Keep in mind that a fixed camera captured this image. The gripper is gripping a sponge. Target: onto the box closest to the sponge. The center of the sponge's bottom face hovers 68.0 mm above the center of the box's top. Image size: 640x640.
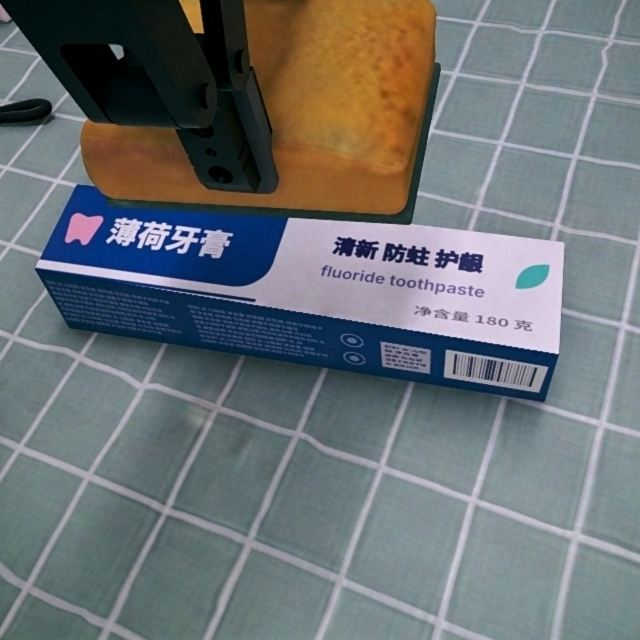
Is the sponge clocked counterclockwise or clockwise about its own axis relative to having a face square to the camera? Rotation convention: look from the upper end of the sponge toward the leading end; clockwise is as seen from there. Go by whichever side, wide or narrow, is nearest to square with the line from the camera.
Clockwise

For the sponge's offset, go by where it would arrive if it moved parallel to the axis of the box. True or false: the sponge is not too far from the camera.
True

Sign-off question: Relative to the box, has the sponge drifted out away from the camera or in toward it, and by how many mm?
In toward the camera, 5 mm

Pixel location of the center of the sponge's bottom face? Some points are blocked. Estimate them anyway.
[277, 138]

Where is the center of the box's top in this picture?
[283, 256]

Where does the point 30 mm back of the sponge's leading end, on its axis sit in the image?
[253, 61]

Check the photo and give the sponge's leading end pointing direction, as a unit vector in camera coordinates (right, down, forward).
[0.18, 0.51, 0.84]

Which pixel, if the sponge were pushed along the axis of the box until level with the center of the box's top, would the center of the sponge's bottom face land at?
[307, 260]

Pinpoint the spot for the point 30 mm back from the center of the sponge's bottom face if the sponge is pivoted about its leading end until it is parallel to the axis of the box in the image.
[257, 61]

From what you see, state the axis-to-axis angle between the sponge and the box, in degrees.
2.6 deg
